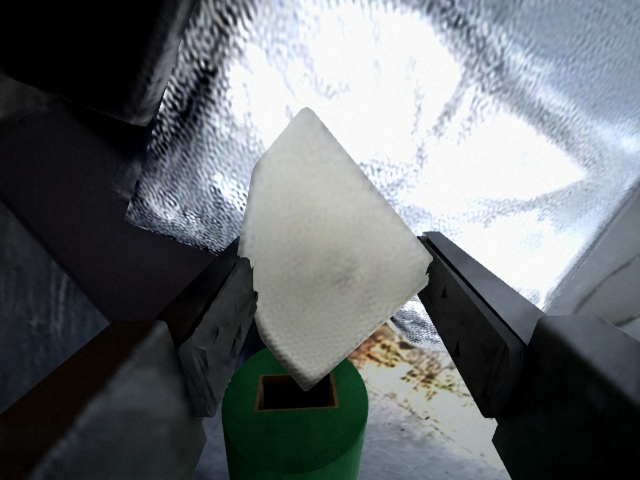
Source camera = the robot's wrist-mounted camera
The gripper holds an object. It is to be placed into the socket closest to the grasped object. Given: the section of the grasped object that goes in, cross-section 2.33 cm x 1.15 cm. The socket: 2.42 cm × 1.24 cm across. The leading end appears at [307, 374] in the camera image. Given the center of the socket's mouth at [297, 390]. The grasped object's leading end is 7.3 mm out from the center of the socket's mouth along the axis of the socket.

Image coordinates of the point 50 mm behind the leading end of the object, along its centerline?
[313, 233]

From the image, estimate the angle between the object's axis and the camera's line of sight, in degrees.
38°

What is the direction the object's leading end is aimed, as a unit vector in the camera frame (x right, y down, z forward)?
[-0.05, 0.91, 0.40]

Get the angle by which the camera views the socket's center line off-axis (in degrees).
39°

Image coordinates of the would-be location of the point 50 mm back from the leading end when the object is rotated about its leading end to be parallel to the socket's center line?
[312, 229]

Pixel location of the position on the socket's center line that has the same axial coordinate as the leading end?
[297, 374]

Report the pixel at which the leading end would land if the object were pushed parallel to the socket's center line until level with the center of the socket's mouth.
[306, 391]

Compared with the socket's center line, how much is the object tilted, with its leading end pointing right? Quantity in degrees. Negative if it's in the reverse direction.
0

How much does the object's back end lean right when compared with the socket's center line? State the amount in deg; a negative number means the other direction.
0

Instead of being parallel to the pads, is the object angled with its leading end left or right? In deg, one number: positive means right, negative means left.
-5

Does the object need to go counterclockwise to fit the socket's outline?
Yes

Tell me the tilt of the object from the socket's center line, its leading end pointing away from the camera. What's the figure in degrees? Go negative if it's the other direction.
3

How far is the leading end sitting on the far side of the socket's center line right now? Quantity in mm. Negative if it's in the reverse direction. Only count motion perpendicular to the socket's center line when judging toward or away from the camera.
-0.4

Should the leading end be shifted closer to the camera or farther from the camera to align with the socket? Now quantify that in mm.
Farther, 0.4 mm

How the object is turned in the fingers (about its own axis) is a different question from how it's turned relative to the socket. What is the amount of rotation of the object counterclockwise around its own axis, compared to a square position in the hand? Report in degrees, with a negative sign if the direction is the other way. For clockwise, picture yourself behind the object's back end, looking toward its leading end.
0
